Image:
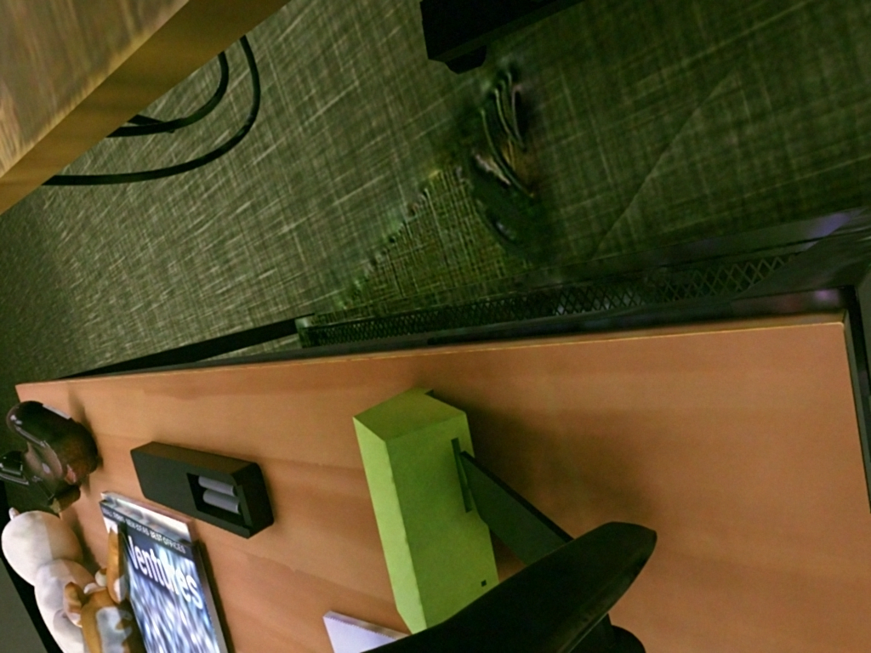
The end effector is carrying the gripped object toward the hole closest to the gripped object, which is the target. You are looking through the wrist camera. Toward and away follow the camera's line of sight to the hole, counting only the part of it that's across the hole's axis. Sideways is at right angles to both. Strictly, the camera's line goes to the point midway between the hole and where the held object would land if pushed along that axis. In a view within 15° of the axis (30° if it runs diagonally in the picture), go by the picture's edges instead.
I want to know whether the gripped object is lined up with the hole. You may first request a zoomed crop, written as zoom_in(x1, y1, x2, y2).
zoom_in(410, 400, 610, 600)
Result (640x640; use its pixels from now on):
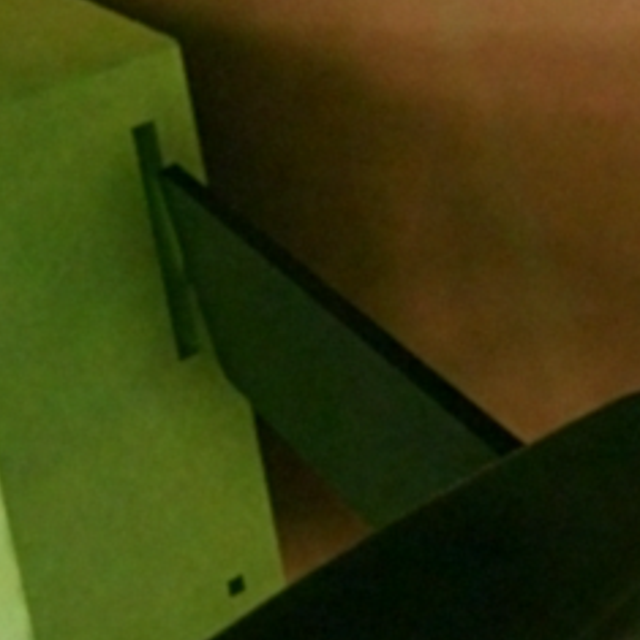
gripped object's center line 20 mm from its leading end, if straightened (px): (296, 338)
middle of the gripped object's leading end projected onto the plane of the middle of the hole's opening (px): (186, 261)
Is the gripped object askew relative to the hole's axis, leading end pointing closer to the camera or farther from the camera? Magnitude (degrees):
0°
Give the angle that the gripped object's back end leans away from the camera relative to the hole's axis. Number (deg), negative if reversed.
0
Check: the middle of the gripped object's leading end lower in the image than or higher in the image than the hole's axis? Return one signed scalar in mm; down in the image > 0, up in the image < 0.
0.5
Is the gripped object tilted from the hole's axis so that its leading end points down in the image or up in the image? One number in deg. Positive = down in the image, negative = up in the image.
-4
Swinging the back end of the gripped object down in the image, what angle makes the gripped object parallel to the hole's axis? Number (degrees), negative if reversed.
-4
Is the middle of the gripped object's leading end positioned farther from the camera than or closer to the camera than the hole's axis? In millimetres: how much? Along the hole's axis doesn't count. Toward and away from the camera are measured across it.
3.3 mm farther
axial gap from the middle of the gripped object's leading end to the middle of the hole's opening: 2.2 mm
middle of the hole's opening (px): (166, 242)
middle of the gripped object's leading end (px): (195, 267)
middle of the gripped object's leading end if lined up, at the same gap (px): (176, 248)
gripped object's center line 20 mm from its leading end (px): (286, 351)
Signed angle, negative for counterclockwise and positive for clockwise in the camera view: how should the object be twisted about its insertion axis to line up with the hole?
8°
